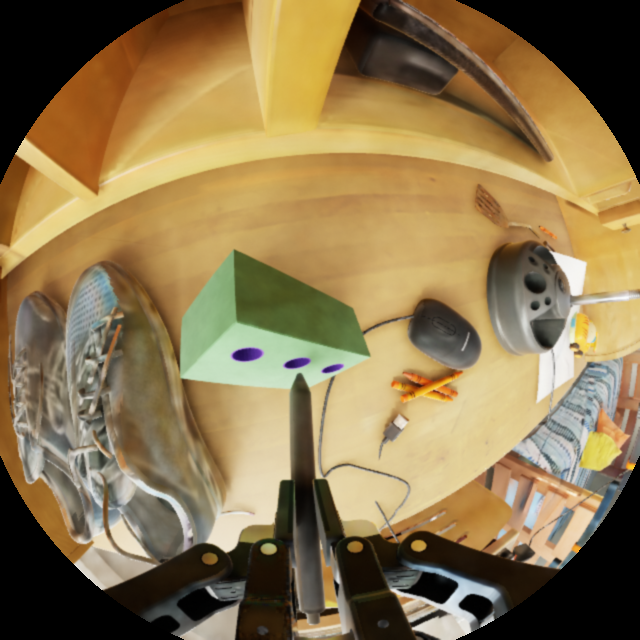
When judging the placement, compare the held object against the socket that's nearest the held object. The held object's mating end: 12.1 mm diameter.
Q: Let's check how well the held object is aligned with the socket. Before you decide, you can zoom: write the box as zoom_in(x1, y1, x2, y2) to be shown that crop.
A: zoom_in(250, 320, 390, 460)
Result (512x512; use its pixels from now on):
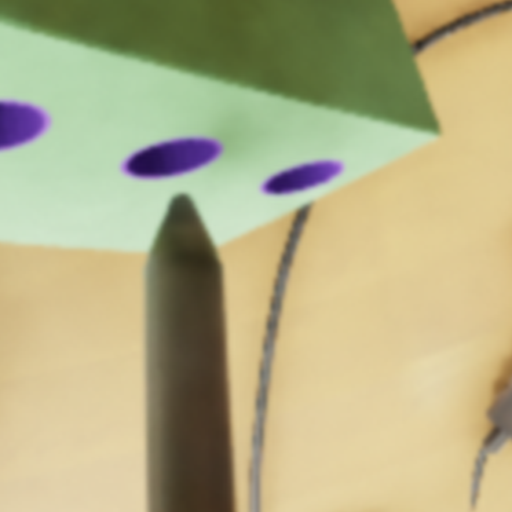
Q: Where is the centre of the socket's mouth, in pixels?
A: (172, 159)
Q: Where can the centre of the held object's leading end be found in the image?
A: (181, 195)
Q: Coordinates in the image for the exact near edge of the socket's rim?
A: (168, 142)
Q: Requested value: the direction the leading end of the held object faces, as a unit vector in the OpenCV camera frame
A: [-0.06, -0.77, 0.63]
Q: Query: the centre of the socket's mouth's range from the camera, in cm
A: 14.1 cm
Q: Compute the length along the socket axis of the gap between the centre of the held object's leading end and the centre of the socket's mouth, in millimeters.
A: 6.5 mm
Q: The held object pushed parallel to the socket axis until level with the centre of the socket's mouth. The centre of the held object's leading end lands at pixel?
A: (173, 158)
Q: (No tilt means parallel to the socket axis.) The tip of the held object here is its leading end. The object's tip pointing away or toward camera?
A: away
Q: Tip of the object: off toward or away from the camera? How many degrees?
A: Away, 9.1°
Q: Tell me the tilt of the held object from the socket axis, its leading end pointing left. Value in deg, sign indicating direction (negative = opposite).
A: -10.4
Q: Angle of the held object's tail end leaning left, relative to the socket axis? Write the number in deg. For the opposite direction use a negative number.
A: 10.4
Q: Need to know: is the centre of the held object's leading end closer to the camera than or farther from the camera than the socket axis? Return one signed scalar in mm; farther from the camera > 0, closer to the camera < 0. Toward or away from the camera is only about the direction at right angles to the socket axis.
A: -0.3
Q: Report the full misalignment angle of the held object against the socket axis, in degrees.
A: 13.8 deg
